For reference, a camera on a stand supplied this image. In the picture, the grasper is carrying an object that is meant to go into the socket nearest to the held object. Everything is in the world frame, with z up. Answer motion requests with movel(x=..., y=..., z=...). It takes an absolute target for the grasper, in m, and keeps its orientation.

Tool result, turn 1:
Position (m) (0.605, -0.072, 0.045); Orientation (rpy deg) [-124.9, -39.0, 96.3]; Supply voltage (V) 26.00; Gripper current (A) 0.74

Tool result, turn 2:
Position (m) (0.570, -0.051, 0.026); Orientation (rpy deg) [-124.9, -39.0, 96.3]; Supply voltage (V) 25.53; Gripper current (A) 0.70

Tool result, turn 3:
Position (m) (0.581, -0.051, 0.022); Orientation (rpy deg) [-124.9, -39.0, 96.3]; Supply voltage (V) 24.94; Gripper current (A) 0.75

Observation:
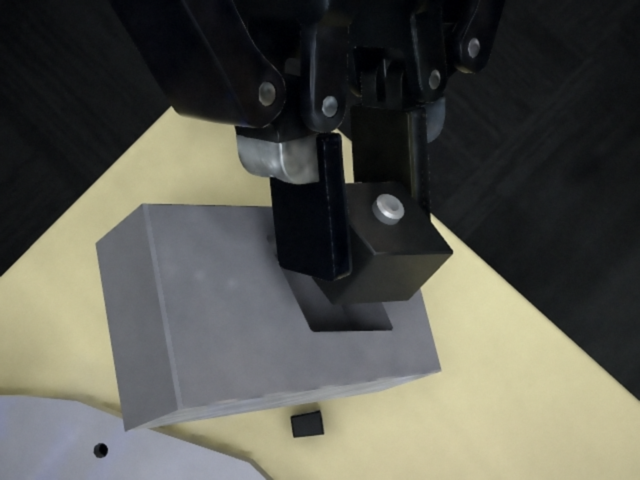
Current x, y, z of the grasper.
(0.581, -0.051, 0.022)

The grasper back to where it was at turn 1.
movel(x=0.605, y=-0.072, z=0.045)
